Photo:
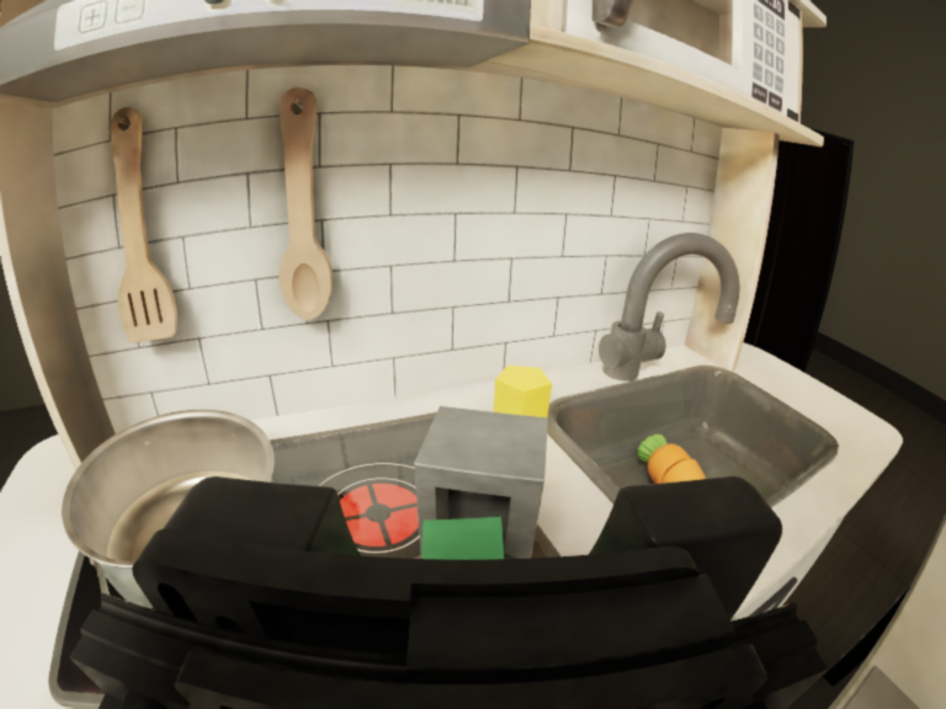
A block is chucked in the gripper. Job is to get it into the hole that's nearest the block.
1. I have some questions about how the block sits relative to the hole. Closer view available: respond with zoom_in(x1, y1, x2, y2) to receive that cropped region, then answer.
zoom_in(420, 450, 590, 620)
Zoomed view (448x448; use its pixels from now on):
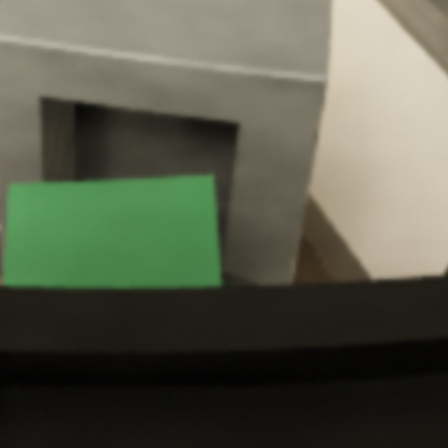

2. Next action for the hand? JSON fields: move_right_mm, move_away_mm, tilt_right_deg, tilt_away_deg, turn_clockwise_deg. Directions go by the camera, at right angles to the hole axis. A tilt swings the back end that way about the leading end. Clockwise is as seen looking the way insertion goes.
{"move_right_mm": 0.2, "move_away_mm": 0.2, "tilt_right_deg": -12, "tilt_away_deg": -11, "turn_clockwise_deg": 5}

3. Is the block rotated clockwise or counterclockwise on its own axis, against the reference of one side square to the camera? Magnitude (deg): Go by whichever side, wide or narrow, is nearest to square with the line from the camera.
4.4° counterclockwise
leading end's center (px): x=123, y=249
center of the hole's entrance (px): x=134, y=207
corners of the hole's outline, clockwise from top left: x=39, y=95, x=239, y=122, x=218, y=301, x=46, y=275
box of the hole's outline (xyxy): [39, 95, 239, 301]
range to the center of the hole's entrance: 17.5 cm
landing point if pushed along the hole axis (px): x=133, y=205
